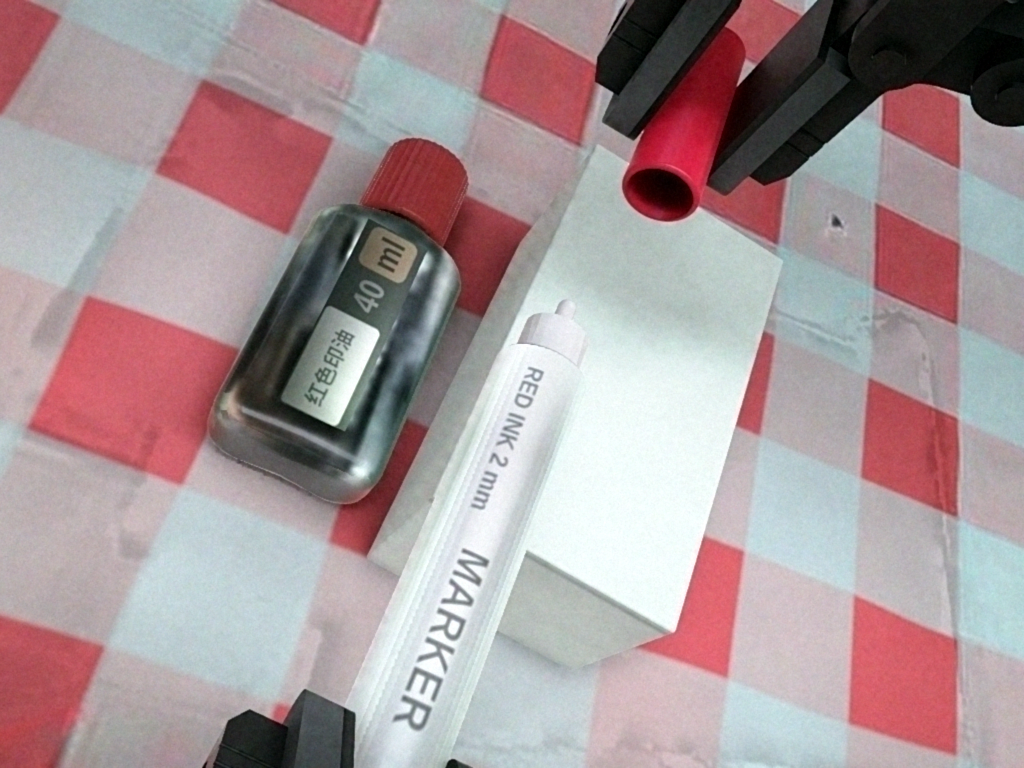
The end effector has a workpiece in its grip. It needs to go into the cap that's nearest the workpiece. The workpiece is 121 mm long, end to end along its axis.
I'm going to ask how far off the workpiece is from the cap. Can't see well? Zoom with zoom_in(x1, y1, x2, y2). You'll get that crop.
zoom_in(450, 20, 880, 450)
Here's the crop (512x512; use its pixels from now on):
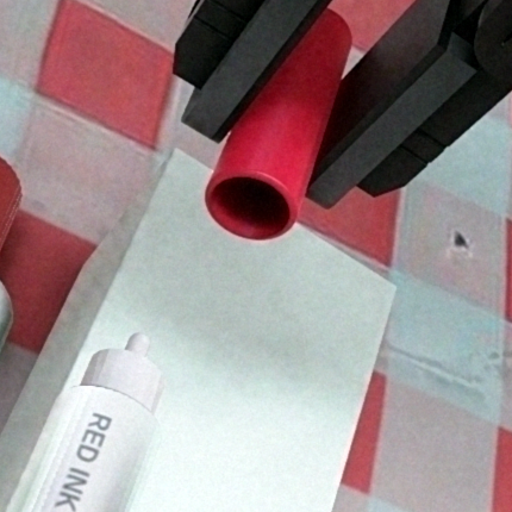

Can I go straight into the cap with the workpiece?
No. Shift the workpiece 7.4 mm right and 1.6 mm towards the camera. Then guide it straight in.

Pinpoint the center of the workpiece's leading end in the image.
(142, 335)

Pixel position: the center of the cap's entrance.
(249, 208)

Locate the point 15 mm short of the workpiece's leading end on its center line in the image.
(107, 422)

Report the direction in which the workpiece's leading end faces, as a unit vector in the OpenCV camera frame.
[0.33, -0.79, 0.51]

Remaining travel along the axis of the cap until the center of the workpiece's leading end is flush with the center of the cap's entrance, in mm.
27.1 mm

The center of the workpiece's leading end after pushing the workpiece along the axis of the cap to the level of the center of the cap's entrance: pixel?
(199, 197)
